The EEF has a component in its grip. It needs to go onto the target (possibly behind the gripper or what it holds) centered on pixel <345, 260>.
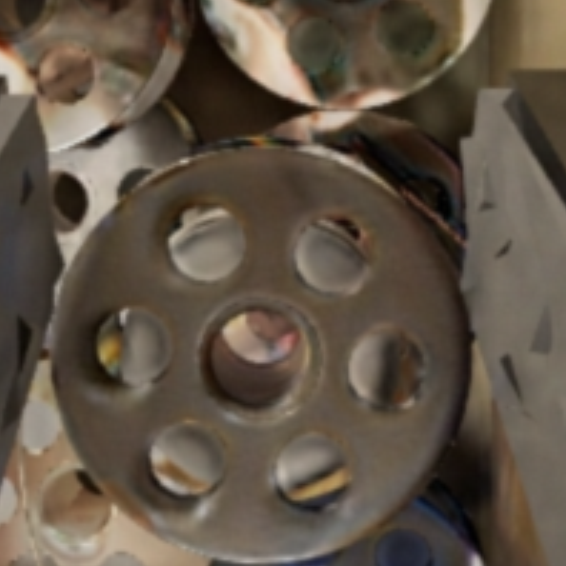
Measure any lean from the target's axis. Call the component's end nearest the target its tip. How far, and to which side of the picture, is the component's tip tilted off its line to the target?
4° to the left
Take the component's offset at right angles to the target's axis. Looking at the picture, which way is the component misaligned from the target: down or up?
Down
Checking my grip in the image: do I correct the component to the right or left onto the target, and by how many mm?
Right, 6 mm
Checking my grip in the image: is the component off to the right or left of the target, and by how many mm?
Left, 6 mm
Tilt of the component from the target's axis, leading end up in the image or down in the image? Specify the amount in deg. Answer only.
Up, 2 degrees
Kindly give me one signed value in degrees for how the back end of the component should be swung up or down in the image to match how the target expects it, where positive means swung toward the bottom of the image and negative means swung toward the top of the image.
-2°
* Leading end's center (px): (262, 320)
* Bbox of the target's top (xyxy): [195, 109, 499, 410]
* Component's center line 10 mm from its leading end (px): (260, 355)
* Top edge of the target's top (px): (346, 108)
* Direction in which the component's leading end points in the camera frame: [0.02, -0.06, 1.00]
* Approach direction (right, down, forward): [0.08, -0.02, 1.00]
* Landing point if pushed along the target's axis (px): (278, 281)
